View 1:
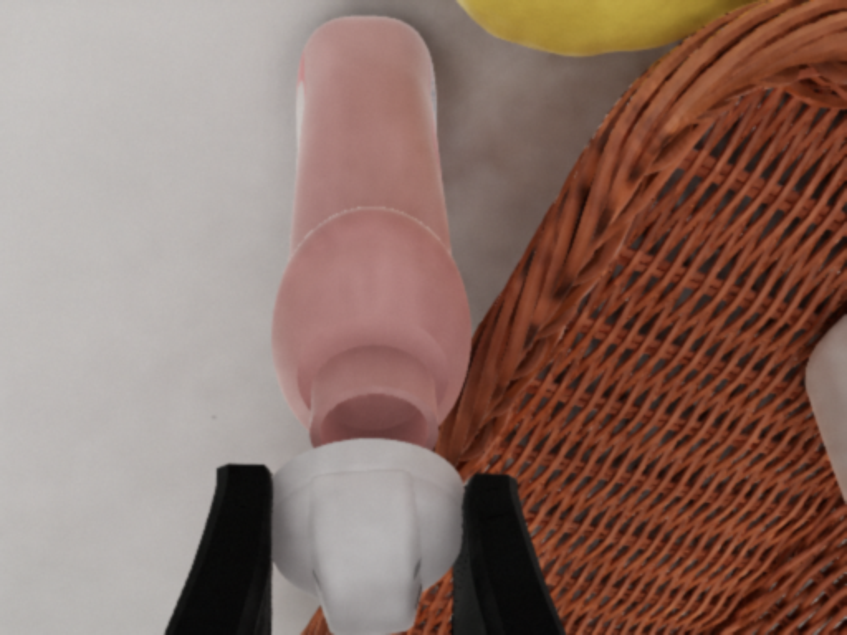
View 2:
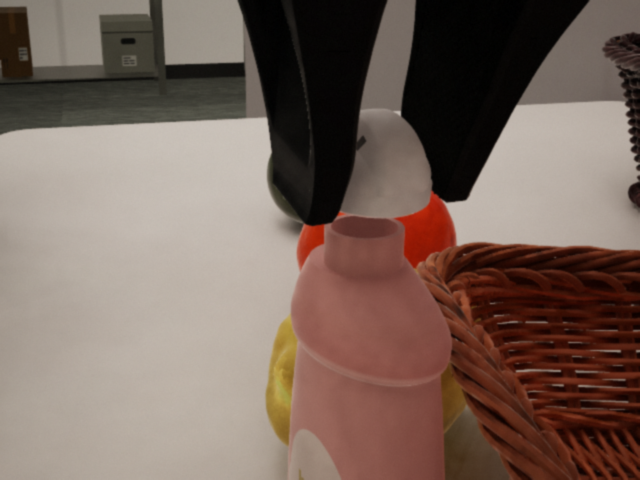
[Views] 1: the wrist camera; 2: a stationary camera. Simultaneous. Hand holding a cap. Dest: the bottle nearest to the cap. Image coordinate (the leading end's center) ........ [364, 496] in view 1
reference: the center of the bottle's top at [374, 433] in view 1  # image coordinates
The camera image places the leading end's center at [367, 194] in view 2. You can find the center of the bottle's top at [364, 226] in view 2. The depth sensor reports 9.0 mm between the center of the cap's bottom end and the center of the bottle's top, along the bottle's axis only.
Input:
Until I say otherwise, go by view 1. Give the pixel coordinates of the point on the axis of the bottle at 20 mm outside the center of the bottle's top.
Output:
[376, 542]
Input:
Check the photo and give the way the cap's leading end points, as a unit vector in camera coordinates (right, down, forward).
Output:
[-0.07, -0.70, 0.71]
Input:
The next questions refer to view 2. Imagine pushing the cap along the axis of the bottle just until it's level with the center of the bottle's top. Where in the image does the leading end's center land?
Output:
[366, 231]
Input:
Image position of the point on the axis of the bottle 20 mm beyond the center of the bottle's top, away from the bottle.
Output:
[366, 143]
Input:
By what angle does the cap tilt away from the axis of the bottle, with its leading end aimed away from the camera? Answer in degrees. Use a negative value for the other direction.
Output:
5
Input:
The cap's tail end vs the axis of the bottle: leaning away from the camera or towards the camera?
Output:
Towards
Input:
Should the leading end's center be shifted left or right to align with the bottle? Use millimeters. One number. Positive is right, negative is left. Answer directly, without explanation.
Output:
-0.6
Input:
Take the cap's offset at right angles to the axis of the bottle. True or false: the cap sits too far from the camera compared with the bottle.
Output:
False
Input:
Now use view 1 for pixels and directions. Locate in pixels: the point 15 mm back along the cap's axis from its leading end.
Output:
[368, 590]
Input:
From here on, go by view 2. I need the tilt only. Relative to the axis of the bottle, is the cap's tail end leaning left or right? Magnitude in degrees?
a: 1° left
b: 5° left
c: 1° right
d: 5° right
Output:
d
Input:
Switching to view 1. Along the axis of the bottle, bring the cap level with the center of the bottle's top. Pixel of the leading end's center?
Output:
[364, 450]
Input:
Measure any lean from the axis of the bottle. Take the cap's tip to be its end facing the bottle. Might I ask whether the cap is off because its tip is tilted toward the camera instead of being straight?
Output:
Yes
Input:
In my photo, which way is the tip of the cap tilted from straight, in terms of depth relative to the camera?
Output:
Toward the camera
